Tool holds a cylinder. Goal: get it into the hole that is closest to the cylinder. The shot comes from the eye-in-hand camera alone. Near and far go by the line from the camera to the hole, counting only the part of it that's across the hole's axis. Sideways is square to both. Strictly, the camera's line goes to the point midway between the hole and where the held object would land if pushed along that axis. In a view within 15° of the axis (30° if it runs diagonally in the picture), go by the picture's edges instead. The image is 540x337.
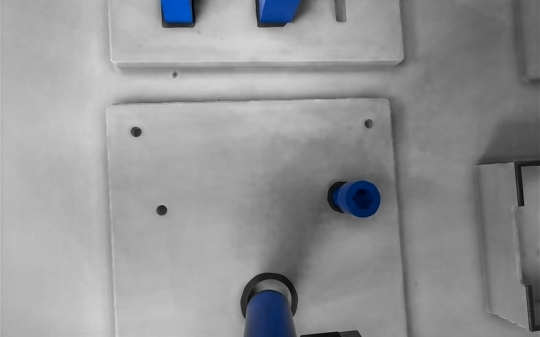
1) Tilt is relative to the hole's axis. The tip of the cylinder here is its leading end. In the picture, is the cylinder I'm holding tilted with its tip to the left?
No
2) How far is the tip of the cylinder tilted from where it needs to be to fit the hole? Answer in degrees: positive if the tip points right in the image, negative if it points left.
+7°
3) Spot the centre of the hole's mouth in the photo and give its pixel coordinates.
[269, 302]
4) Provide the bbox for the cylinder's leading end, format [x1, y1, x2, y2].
[246, 289, 290, 334]
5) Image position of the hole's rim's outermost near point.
[261, 280]
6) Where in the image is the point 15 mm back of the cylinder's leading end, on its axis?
[269, 331]
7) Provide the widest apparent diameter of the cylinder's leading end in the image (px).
45 px
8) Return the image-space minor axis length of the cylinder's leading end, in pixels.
44 px
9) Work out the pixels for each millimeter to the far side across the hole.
2.6
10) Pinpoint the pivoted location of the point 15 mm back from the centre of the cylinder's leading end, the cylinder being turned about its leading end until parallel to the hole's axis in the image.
[275, 330]
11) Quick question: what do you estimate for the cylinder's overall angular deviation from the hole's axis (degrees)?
7 deg
